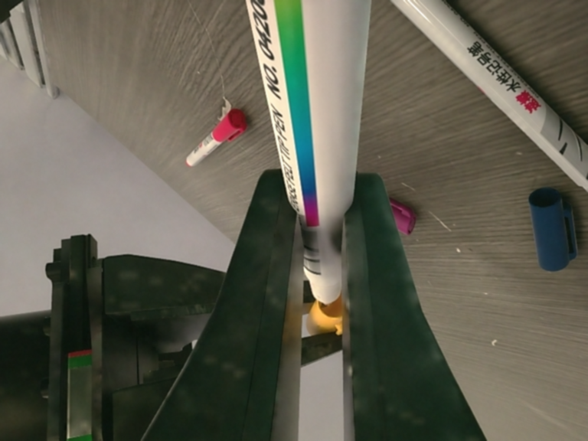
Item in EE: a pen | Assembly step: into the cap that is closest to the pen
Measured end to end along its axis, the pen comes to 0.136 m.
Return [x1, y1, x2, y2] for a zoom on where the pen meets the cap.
[290, 250, 390, 350]
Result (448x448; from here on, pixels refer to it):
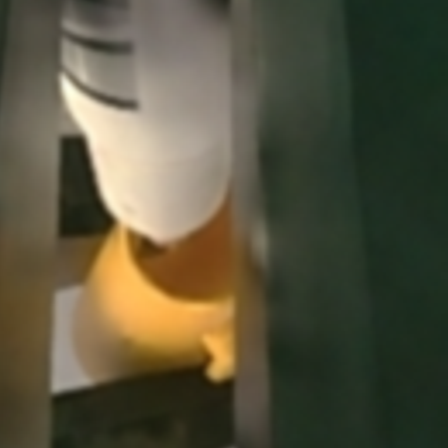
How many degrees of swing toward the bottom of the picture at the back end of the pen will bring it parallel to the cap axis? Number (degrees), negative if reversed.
1
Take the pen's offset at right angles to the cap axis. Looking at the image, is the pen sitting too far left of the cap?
Yes
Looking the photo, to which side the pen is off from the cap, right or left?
Left
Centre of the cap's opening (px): (198, 232)
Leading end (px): (167, 233)
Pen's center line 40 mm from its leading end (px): (155, 49)
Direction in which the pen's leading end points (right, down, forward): [0.08, 0.40, 0.91]
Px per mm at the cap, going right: 14.4
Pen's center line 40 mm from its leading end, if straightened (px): (259, 59)
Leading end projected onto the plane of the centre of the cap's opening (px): (165, 237)
